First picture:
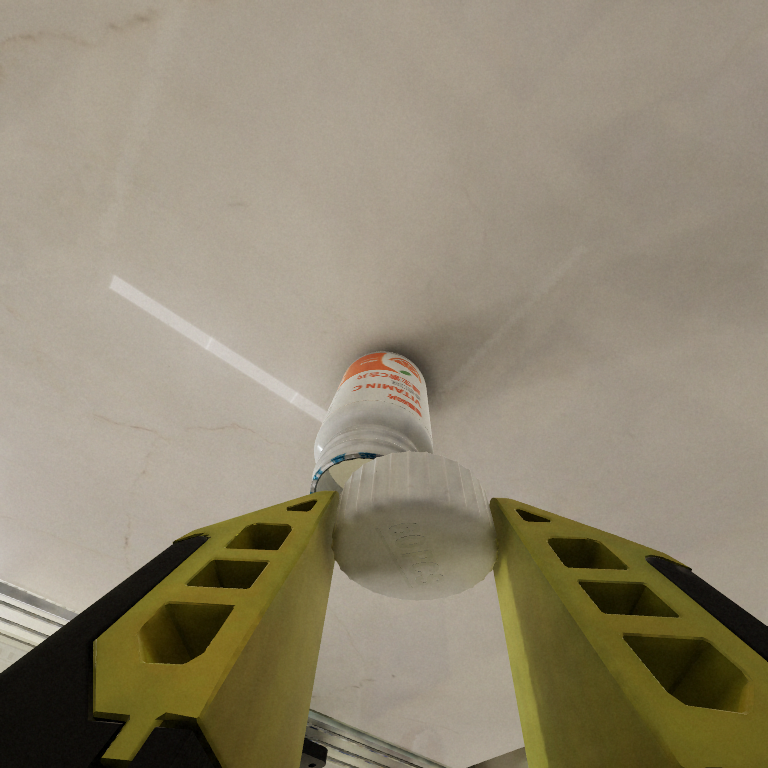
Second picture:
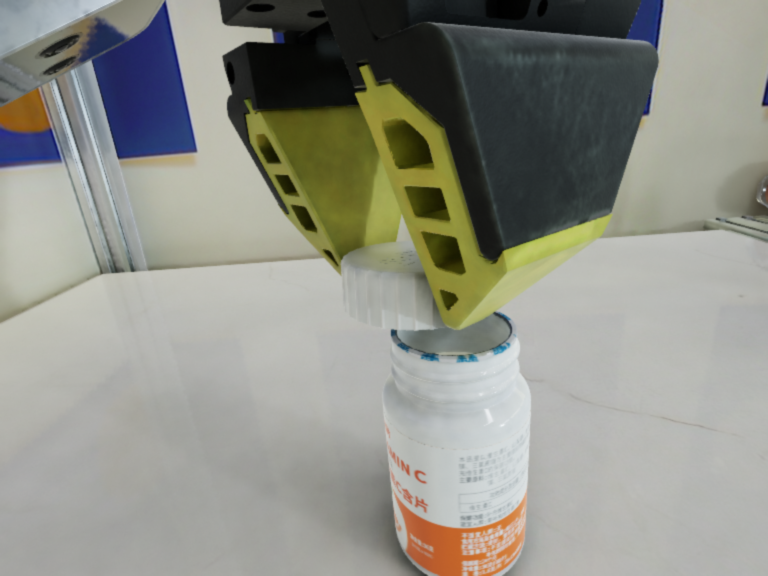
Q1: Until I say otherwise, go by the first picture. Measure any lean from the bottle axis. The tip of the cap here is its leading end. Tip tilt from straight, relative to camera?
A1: 3° toward the camera.
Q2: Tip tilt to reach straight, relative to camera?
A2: 3° away from the camera.
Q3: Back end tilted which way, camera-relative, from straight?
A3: Away from the camera.
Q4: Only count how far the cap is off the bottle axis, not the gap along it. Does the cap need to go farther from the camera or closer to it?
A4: Farther from the camera, by 3.5 mm.
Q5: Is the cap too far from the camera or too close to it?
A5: Too close to the camera, by 3.5 mm.
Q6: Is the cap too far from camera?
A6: No
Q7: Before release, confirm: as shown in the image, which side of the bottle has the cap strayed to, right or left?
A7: Right
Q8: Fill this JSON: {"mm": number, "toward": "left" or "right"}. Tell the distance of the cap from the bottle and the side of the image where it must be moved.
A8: {"mm": 13.7, "toward": "left"}
